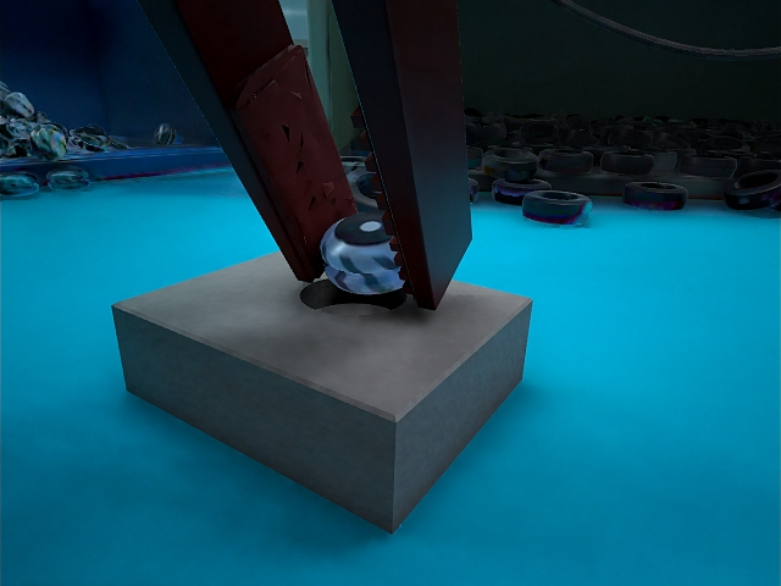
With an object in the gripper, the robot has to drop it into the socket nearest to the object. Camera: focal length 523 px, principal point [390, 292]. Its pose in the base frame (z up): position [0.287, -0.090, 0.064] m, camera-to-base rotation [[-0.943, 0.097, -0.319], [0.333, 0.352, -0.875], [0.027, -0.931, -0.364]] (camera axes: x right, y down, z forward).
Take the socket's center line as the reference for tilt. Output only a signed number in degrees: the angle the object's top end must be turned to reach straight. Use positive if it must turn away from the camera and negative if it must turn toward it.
13
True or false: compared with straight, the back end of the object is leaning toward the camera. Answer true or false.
true
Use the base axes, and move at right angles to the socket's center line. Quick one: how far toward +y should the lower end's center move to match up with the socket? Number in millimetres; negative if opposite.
0
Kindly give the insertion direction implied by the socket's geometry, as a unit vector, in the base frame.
[0.00, 0.00, -1.00]
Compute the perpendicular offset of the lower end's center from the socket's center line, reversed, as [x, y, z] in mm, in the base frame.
[5.4, 0.0, 0.0]
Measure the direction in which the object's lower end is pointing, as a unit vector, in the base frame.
[-0.20, -0.18, -0.96]
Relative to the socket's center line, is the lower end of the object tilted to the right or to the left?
right
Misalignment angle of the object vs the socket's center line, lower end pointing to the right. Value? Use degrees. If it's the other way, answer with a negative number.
8
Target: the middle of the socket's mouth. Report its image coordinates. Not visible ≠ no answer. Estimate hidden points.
[353, 294]
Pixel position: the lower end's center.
[377, 273]
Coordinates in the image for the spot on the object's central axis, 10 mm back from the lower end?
[371, 234]
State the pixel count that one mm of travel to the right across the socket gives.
4.5
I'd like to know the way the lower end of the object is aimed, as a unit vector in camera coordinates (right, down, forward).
[0.10, 0.82, 0.57]
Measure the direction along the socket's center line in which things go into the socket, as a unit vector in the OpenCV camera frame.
[-0.03, 0.93, 0.36]
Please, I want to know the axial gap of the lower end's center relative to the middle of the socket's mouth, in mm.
4
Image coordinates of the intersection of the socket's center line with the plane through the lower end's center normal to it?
[353, 275]
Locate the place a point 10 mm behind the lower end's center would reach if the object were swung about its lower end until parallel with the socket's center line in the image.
[378, 230]
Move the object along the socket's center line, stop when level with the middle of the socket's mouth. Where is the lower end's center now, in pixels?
[376, 291]
